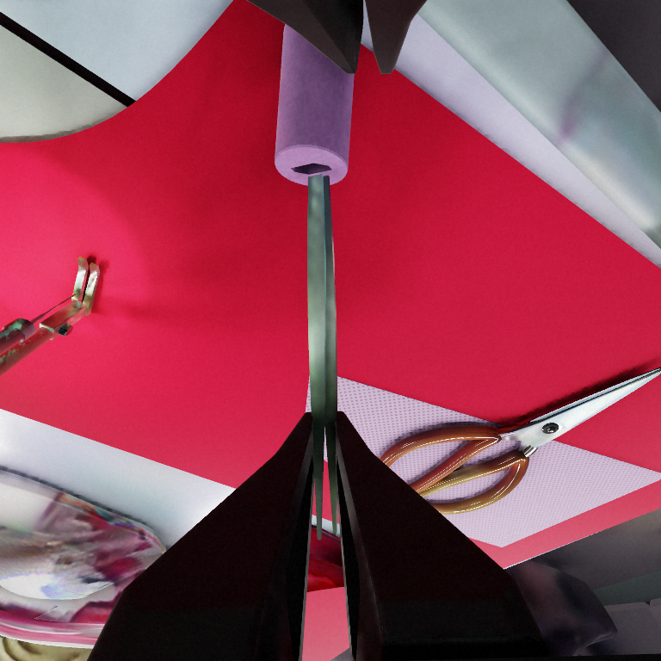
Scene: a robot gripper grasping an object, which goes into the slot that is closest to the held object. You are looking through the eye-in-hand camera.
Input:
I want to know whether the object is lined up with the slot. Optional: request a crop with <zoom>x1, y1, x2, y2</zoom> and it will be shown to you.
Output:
<zoom>220, 140, 370, 290</zoom>
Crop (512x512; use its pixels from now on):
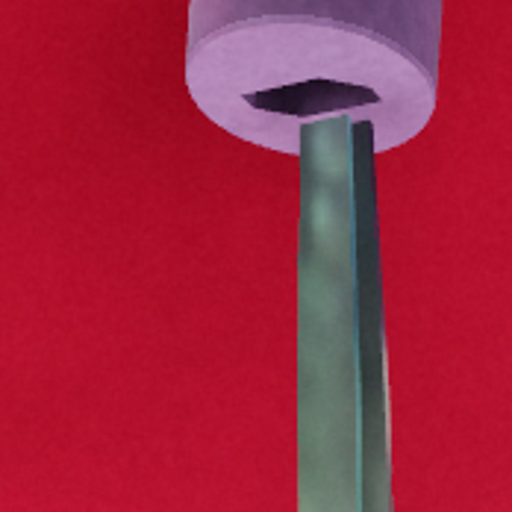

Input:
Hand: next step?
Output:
Swing the object's rear end 6° to the left and 6° nearer to the camera, pivoting on its leading end. Move the object 2.4 mm to the left. Then push it straight in.
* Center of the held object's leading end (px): (335, 120)
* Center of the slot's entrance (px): (311, 98)
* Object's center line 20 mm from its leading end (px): (341, 341)
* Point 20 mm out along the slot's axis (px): (296, 312)
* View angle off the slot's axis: 62°
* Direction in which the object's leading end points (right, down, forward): [-0.02, -1.00, -0.10]
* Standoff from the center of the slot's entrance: 1.9 mm
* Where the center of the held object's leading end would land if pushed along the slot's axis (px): (337, 99)
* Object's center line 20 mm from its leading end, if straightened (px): (321, 335)
